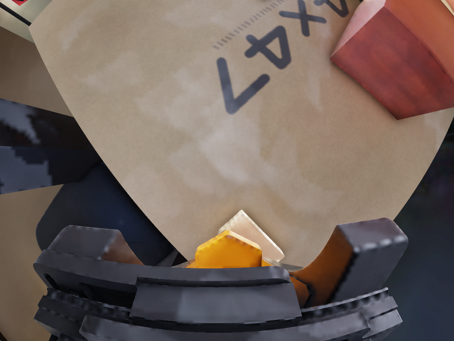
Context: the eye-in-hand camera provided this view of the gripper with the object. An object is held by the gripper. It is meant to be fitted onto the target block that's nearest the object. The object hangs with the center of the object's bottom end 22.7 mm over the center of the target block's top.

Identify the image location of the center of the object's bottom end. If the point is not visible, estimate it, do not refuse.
(228, 262)

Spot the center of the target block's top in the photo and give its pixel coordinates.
(252, 247)

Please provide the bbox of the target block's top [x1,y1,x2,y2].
[217, 212, 285, 276]

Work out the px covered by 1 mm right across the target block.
1.1

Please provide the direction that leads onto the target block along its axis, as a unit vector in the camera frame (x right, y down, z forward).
[0.01, -0.04, 1.00]

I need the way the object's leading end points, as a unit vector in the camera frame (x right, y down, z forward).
[0.00, 0.06, 1.00]

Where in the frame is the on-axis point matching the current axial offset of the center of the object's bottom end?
(256, 258)

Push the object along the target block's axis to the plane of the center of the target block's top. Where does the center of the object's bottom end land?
(228, 251)

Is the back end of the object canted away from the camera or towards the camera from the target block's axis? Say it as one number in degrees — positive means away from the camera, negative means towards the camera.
-5

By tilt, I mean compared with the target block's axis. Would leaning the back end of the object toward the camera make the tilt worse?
Yes
